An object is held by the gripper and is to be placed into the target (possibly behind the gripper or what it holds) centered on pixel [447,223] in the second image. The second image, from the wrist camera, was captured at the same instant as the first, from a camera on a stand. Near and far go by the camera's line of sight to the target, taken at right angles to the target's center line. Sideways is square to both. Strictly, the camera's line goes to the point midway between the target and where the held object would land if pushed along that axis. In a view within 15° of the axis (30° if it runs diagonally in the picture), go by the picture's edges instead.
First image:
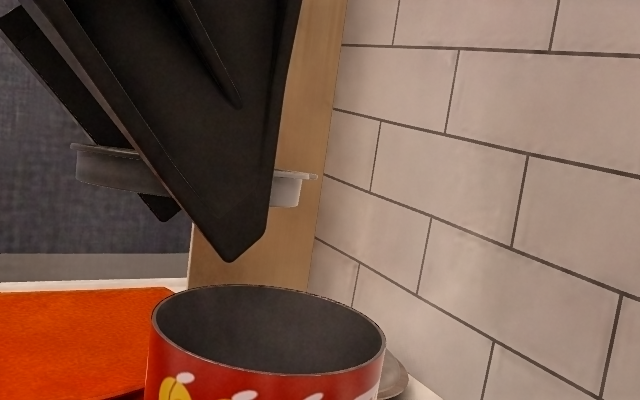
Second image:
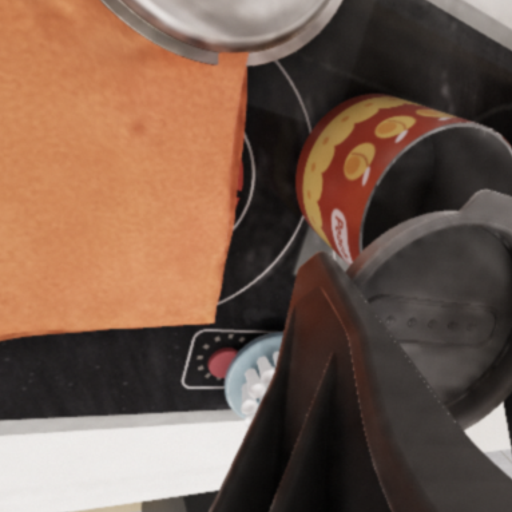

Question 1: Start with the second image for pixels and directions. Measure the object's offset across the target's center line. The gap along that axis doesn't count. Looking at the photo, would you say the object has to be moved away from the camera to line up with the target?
Yes

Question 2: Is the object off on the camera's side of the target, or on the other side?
the camera's side

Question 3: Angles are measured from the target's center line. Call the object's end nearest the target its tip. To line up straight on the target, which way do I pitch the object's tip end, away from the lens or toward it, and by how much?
Toward the lens, 7°

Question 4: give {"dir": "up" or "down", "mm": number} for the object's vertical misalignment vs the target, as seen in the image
{"dir": "down", "mm": 25.9}

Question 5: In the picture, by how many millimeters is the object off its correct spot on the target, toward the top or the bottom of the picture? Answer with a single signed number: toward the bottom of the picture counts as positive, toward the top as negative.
+25.9 mm

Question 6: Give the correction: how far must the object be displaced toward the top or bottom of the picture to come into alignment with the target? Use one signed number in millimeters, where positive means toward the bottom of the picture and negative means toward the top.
-25.9 mm
